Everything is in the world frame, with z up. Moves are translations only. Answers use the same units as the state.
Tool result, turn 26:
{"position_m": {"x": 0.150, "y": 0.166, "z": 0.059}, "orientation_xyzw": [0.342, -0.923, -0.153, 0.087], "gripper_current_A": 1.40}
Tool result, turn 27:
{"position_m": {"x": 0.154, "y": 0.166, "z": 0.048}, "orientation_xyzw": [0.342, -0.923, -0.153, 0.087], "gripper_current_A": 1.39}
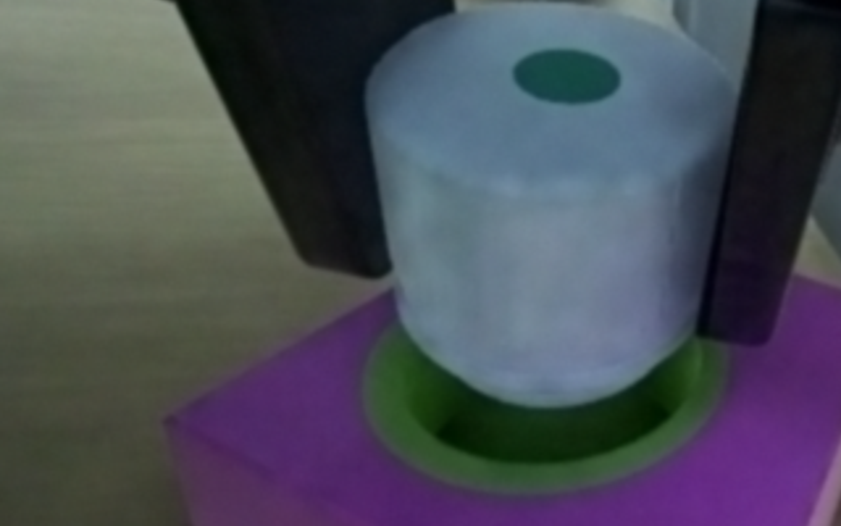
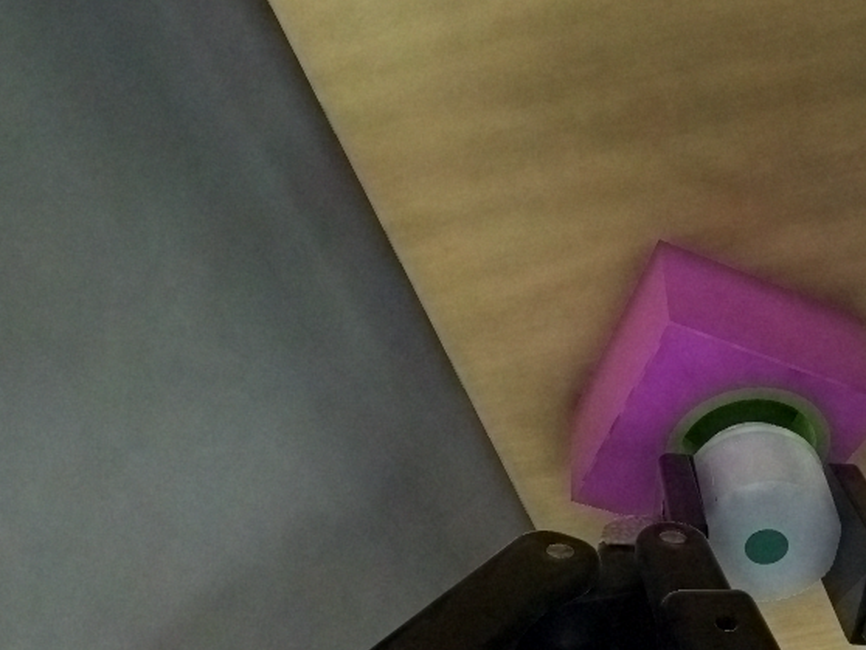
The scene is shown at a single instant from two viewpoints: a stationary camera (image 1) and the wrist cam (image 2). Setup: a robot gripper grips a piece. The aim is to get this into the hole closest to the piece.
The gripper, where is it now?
{"x": 0.154, "y": 0.166, "z": 0.048}
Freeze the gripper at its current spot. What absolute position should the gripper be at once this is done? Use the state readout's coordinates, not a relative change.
{"x": 0.154, "y": 0.166, "z": 0.048}
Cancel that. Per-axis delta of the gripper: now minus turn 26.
{"x": 0.004, "y": 0.000, "z": -0.011}
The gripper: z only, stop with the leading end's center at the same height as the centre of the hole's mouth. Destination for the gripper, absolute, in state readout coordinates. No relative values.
{"x": 0.154, "y": 0.166, "z": 0.042}
